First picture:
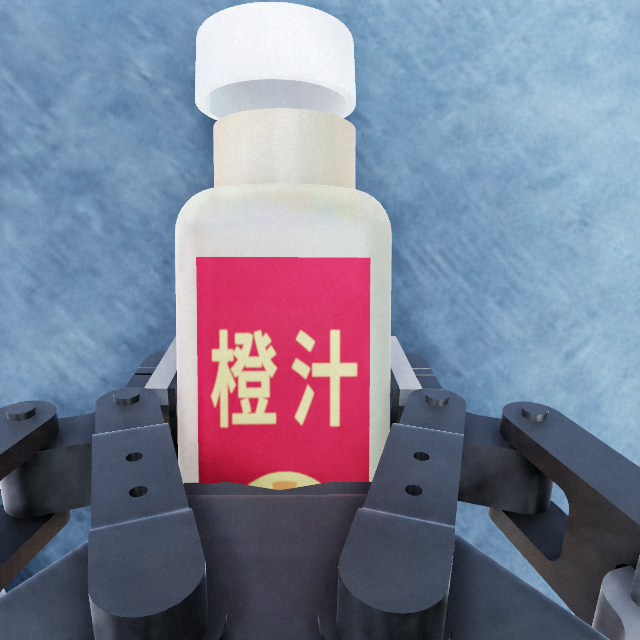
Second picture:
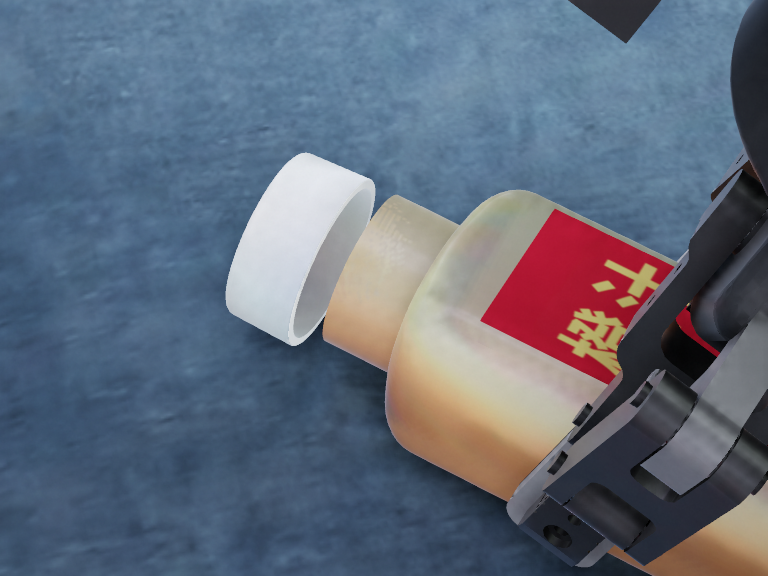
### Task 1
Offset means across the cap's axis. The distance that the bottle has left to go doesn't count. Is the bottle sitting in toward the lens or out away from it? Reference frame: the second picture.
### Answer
out

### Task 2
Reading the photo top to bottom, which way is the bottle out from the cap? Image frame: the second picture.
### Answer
Toward the top

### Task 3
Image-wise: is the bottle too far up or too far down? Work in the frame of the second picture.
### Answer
Too far up

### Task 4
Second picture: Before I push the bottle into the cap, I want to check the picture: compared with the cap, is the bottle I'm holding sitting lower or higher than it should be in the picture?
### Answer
higher
